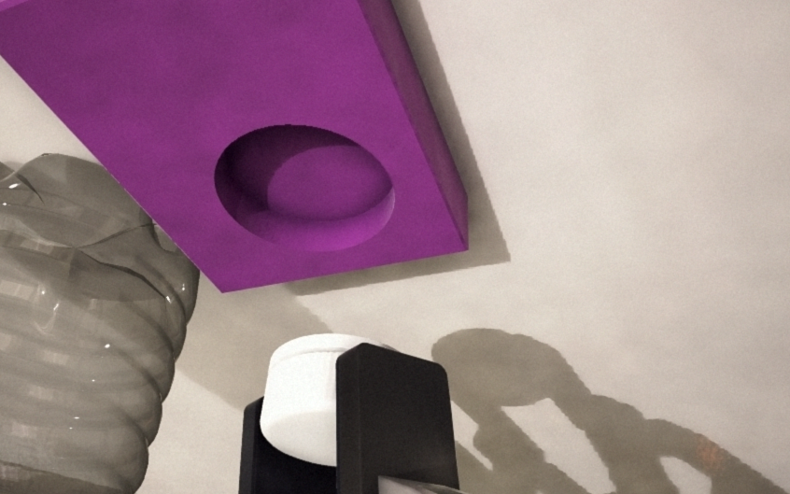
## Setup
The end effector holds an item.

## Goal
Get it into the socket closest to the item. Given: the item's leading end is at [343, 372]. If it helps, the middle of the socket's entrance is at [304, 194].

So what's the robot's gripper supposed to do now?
Shift the item 13 mm to the left and 24 mm nearer to the camera. Then slide it straight in.

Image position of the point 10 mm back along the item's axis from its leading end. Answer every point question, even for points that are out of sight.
[338, 417]

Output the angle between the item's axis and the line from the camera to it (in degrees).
62

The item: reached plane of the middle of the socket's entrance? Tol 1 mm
No

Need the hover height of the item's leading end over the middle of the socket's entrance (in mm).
25

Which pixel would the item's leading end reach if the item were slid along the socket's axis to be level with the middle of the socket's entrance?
[355, 274]
